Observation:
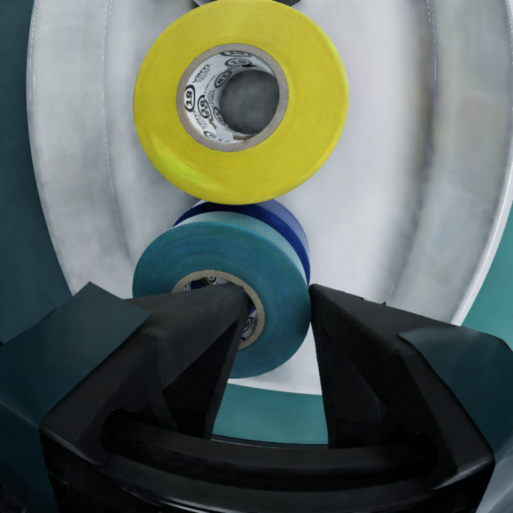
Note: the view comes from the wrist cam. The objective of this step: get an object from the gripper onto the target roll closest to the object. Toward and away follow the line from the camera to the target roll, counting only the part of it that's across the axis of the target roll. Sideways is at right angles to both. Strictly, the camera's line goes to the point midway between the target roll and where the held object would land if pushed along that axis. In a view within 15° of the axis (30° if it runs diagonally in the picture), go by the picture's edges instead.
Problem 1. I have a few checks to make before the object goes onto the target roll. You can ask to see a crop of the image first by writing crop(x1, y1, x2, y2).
crop(110, 150, 370, 410)
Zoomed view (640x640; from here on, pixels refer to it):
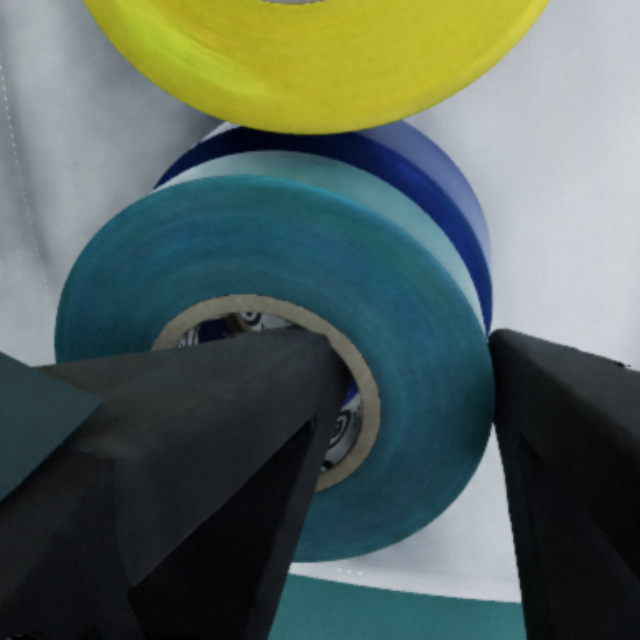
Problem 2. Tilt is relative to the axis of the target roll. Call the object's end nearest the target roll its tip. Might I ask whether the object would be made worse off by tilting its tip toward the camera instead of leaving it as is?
No
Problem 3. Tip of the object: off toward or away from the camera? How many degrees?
Away, 9.6°
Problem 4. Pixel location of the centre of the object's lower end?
(282, 349)
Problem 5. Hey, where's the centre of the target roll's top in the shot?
(301, 304)
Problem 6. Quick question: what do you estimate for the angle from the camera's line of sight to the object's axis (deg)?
31.2
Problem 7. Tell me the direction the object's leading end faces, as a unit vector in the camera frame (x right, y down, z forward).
[0.09, -0.35, 0.93]
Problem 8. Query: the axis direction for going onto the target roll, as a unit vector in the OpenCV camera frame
[0.18, -0.48, 0.86]
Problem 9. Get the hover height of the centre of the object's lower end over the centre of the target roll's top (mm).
15.0
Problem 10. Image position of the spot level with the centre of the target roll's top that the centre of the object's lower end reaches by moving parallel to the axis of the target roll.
(303, 305)
